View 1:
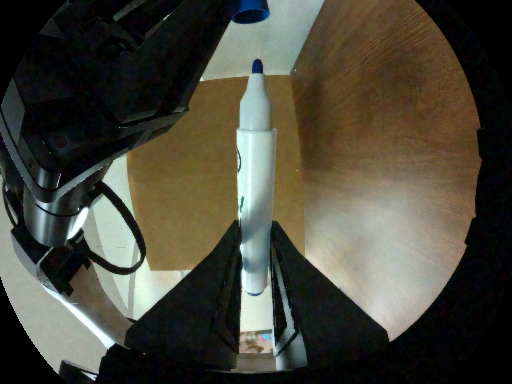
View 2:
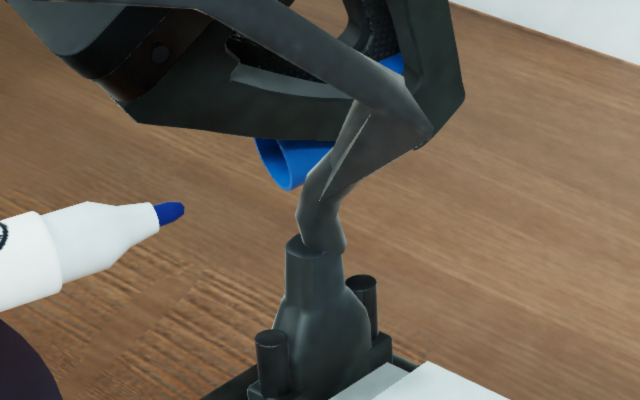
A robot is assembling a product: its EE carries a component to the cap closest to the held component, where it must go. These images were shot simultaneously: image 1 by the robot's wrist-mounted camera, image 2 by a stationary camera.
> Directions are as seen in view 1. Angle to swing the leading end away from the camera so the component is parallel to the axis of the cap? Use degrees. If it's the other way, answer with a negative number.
-1
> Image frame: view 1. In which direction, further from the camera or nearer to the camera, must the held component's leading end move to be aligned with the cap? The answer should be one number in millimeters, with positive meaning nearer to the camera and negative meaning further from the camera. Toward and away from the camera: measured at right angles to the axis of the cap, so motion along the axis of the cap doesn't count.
-3.7
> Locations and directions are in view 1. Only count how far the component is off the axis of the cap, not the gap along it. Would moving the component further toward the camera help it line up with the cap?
No
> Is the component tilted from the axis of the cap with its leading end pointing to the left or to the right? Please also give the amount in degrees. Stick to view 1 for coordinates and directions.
9° right
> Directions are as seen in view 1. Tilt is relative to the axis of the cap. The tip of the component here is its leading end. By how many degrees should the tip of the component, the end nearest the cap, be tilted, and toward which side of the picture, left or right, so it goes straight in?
9° to the left
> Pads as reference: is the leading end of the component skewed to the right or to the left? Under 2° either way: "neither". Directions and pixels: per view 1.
neither
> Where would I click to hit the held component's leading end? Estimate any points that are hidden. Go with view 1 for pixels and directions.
(257, 58)
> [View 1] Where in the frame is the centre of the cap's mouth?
(250, 16)
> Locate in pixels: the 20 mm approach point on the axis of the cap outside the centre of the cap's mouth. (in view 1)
(258, 59)
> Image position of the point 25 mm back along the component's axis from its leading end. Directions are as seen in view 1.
(256, 121)
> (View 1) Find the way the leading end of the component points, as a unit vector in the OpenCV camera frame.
[0.01, -0.89, -0.45]
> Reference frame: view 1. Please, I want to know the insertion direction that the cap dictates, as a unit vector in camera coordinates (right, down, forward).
[-0.15, -0.88, -0.45]
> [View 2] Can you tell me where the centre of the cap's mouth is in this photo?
(271, 155)
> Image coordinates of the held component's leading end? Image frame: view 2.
(184, 207)
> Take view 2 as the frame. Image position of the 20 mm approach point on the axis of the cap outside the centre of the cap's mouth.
(179, 199)
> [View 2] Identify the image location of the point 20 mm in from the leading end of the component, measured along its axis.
(84, 239)
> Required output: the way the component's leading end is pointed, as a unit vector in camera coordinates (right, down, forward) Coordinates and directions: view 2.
[0.87, -0.29, 0.39]
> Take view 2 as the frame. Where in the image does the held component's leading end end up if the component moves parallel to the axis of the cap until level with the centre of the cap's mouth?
(280, 161)
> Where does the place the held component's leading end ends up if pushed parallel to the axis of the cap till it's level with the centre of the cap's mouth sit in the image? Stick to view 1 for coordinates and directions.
(249, 13)
